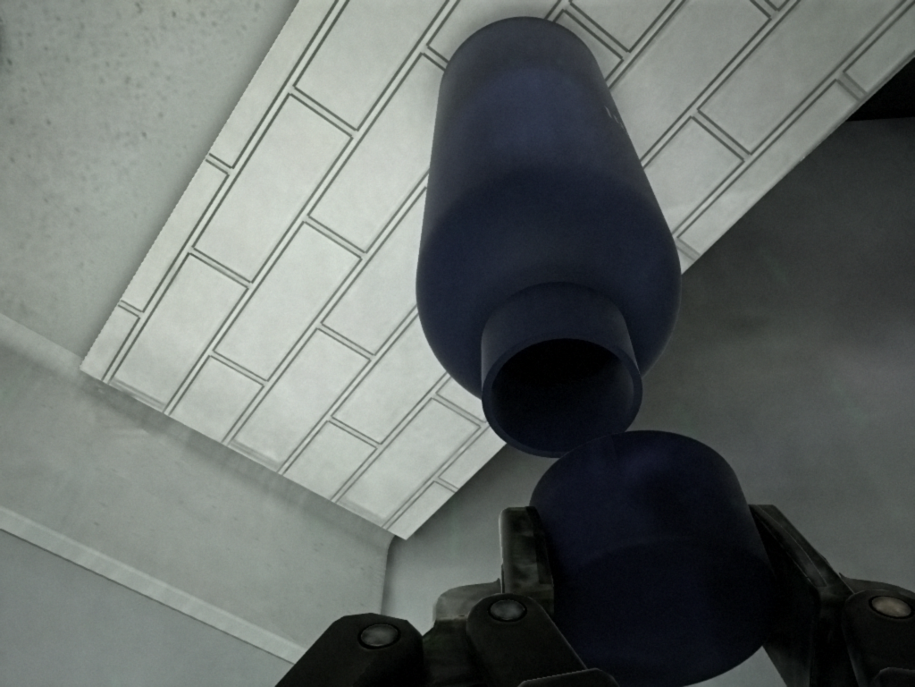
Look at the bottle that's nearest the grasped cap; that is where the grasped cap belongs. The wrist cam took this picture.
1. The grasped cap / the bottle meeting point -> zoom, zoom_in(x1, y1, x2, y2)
zoom_in(420, 247, 860, 687)
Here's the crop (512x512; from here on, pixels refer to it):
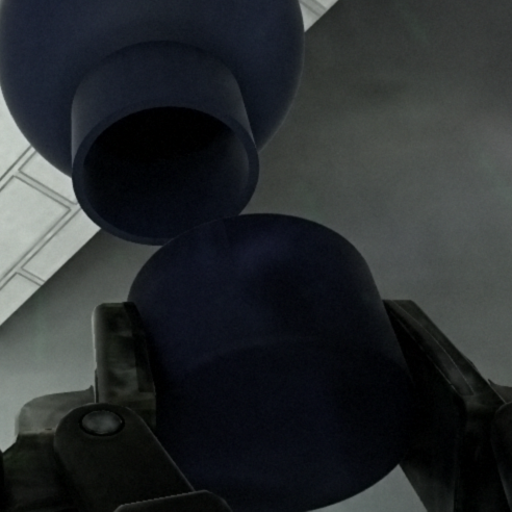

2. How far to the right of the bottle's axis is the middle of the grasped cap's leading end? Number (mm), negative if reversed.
+11

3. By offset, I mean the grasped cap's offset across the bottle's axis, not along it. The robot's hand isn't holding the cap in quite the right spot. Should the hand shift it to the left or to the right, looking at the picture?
It should shift it to the left.

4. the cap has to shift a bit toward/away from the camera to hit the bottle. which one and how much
toward, 8 mm

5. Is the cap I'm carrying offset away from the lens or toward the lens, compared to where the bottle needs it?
It's offset away from the lens.
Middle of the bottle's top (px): (165,175)
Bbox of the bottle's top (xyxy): [72, 98, 258, 245]
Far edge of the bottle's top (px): (178,245)
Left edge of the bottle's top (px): (72,191)
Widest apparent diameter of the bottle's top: 187 px
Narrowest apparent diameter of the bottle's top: 146 px
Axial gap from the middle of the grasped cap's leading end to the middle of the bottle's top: 29 mm
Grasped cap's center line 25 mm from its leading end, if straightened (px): (273,422)
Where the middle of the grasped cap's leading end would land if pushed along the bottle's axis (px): (225,197)
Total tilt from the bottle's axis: 1°
